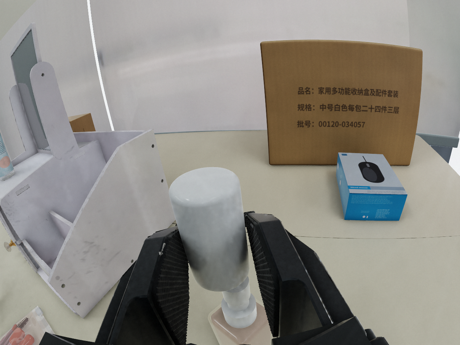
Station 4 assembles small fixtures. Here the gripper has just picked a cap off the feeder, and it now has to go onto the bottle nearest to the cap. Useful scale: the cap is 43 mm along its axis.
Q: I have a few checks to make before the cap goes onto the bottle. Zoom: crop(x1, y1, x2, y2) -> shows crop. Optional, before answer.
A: crop(90, 105, 330, 345)
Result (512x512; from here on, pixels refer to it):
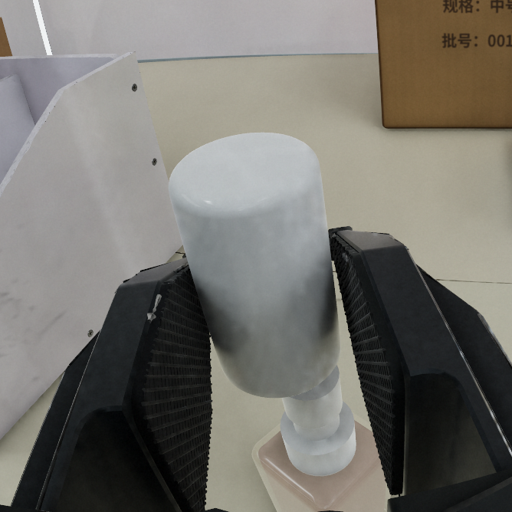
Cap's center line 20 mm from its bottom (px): (263, 276)
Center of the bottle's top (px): (307, 373)
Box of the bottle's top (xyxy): [276, 349, 339, 398]
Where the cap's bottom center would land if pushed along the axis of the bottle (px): (291, 397)

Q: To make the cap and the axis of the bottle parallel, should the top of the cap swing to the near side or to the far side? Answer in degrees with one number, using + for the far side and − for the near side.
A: -1
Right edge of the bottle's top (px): (338, 366)

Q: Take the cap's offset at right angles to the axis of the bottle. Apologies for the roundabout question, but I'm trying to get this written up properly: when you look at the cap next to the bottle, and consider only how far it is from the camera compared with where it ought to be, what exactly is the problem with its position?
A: It's too close to the camera
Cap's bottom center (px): (280, 350)
